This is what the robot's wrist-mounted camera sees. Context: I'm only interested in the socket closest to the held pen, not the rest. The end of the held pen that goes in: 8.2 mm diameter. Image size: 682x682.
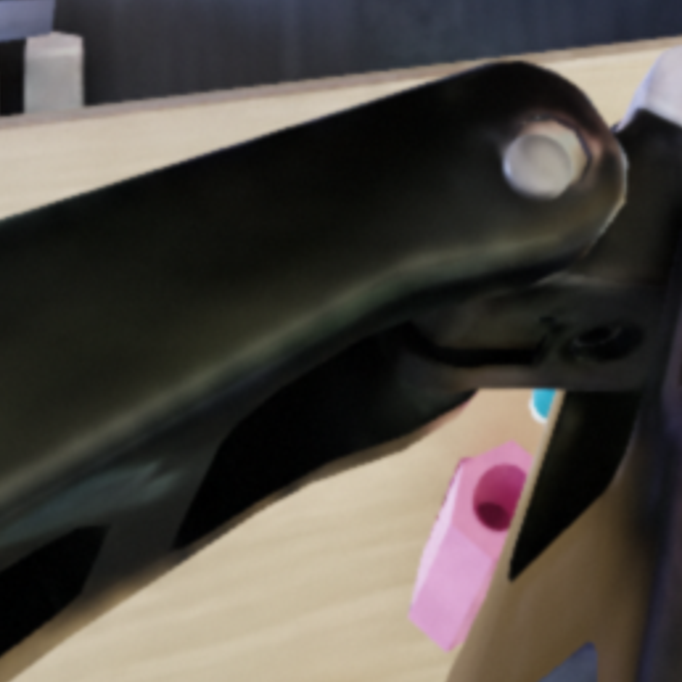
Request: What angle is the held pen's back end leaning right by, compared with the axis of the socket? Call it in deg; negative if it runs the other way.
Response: 7.9
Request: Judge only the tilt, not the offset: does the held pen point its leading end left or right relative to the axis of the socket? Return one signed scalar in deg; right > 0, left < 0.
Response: -7.9
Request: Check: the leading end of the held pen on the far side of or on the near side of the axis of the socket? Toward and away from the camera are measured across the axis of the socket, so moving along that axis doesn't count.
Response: near side
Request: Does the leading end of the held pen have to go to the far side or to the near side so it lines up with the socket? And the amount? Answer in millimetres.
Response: 1.6 mm to the far side
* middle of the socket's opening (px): [502, 496]
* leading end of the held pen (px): [545, 405]
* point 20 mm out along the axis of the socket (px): [529, 440]
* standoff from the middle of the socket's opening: 34.1 mm
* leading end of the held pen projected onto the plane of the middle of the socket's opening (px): [498, 504]
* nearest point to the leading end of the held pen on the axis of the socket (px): [550, 398]
